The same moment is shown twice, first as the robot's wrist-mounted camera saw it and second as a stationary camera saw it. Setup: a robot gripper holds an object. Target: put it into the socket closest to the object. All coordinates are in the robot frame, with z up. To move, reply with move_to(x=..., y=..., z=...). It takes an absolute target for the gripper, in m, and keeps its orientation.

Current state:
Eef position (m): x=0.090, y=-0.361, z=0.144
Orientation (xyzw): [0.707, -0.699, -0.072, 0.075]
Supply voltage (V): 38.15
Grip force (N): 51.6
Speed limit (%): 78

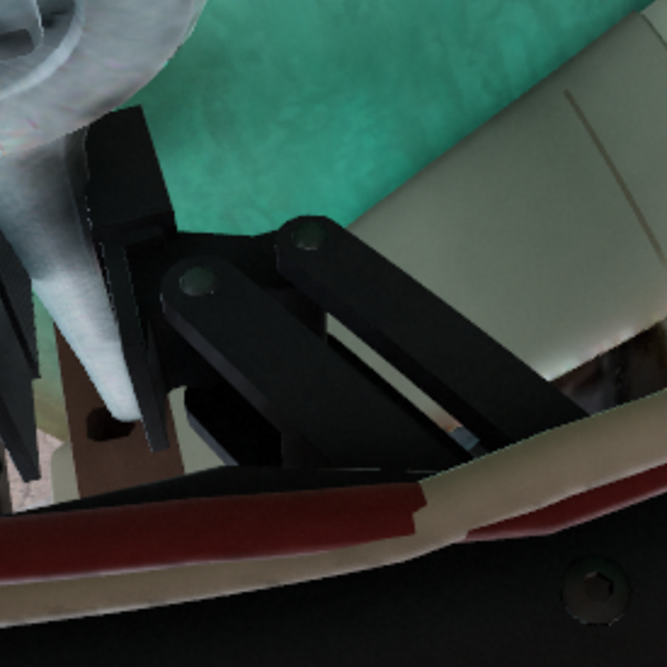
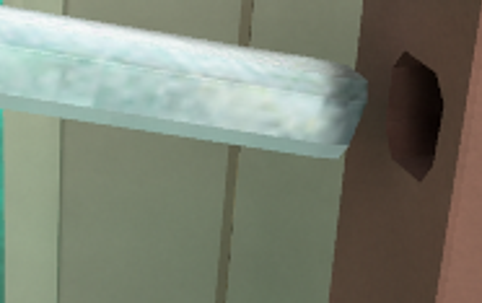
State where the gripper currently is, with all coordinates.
x=0.090, y=-0.361, z=0.144
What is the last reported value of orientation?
[0.707, -0.699, -0.072, 0.075]
